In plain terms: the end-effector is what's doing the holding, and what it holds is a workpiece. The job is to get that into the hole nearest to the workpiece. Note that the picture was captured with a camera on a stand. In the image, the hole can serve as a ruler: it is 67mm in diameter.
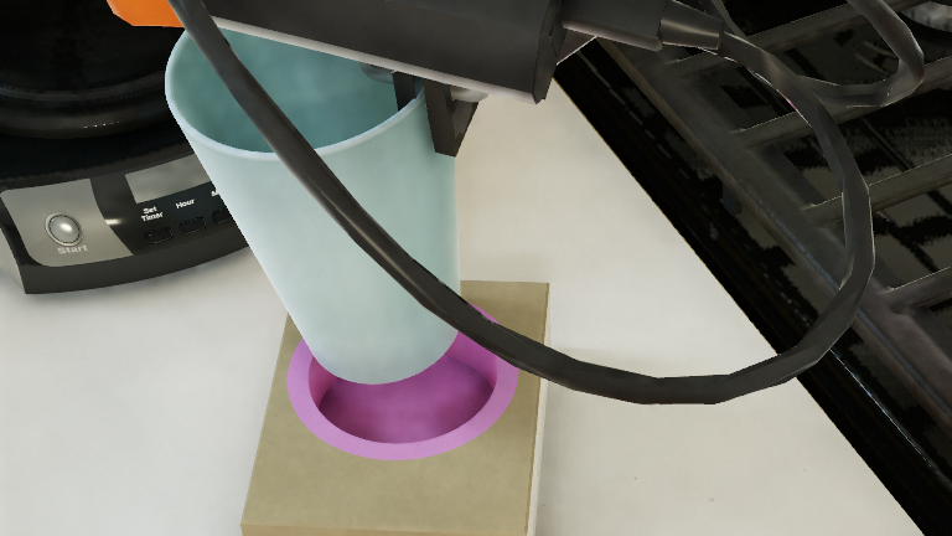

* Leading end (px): (385,326)
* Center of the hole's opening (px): (402,371)
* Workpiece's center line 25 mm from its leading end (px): (371,279)
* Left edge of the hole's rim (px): (308,381)
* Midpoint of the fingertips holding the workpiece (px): (441,124)
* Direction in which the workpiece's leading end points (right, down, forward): [0.15, 0.67, 0.73]
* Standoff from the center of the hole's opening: 6 mm
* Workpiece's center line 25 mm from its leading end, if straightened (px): (379,275)
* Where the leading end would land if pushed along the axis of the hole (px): (386,338)

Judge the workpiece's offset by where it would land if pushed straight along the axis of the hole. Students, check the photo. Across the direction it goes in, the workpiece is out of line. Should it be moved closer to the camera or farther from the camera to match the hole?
Closer

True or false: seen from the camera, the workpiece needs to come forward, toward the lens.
True

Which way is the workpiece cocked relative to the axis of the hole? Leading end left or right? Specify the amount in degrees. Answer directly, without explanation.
6.7 deg right

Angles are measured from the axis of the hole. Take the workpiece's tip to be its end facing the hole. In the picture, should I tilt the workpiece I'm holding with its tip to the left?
Yes

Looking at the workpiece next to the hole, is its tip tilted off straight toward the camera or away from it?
Its tip is tilted off away from the camera.

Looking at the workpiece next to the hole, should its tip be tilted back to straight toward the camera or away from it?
Its tip should be tilted back toward the camera.
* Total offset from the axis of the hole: 17 mm
